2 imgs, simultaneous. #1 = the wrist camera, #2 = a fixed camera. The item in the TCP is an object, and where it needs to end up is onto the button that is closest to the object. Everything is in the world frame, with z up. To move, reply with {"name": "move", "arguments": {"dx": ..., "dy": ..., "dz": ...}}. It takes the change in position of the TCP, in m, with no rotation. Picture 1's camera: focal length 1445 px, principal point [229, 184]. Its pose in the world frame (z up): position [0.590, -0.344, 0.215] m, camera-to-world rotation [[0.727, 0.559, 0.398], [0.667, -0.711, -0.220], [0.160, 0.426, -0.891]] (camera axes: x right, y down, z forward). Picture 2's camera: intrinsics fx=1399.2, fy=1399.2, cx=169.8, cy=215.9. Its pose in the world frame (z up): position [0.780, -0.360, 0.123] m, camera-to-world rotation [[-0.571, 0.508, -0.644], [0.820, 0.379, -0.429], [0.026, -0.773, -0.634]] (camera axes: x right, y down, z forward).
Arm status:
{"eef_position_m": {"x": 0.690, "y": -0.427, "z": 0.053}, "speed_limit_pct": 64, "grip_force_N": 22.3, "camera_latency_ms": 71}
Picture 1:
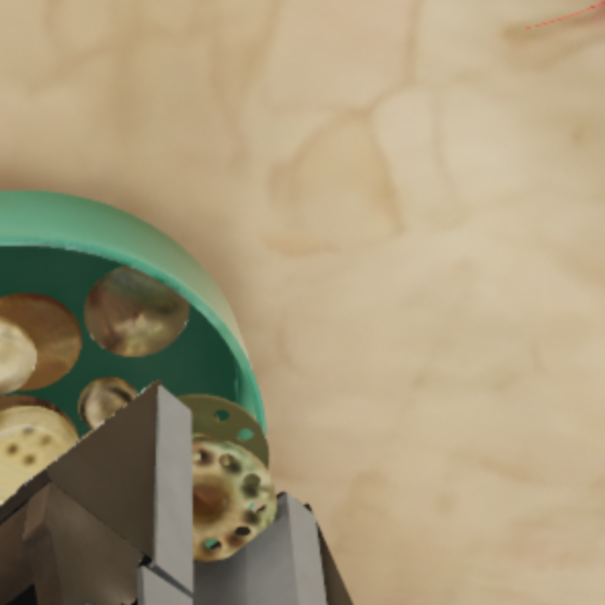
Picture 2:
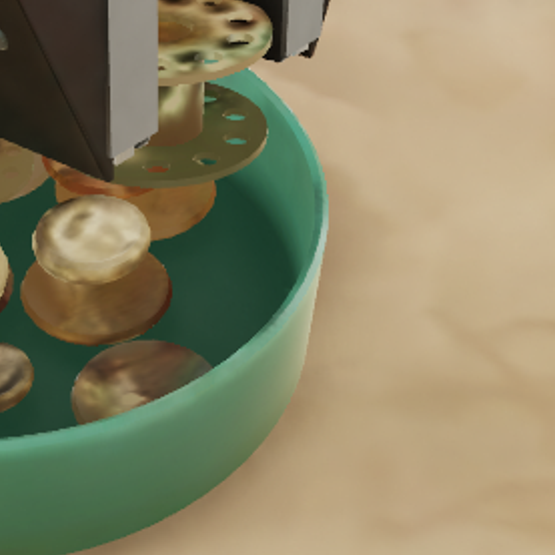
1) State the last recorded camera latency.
71 ms
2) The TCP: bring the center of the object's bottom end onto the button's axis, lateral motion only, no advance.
{"name": "move", "arguments": {"dx": -0.004, "dy": -0.003, "dz": 0.000}}
